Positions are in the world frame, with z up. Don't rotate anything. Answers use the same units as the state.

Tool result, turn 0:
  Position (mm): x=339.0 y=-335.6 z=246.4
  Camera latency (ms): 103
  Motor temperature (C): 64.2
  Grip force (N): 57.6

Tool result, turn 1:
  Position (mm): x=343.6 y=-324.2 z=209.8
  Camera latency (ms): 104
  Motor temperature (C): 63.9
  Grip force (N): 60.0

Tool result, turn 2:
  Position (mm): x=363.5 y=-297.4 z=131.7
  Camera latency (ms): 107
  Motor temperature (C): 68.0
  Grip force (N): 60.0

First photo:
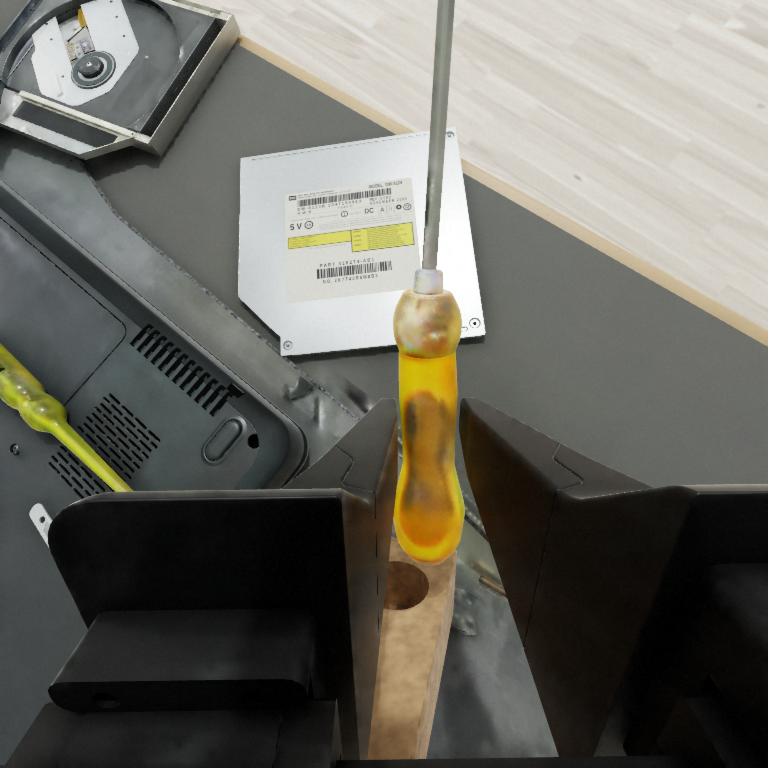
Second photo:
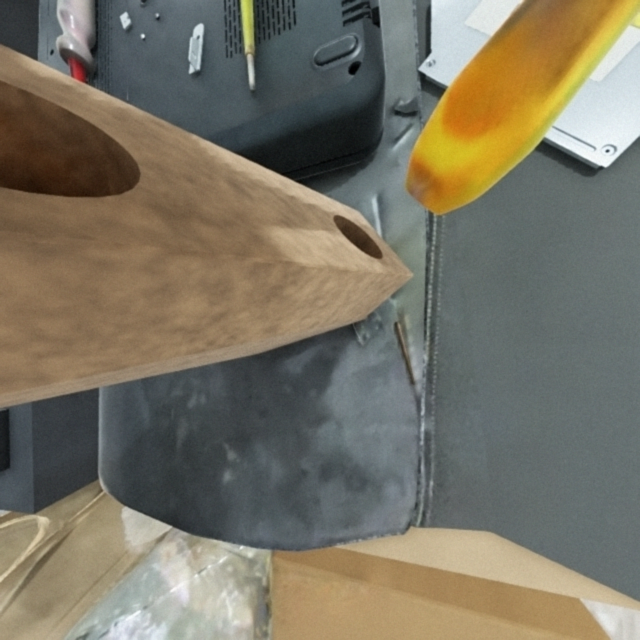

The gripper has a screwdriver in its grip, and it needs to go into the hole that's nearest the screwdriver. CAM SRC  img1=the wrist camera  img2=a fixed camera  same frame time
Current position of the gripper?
x=363.5 y=-297.4 z=131.7
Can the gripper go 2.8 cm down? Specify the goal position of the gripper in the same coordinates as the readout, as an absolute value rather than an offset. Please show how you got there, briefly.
Now at x=363.5 y=-297.4 z=131.7
Move by x=0.0 y=0.0 z=-28.0
x: 363.5 + 0.0 = 363.5
y: -297.4 + 0.0 = -297.4
z: 131.7 - 28.0 = 103.7
Final answer: x=363.5 y=-297.4 z=103.7
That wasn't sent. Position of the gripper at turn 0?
x=339.0 y=-335.6 z=246.4
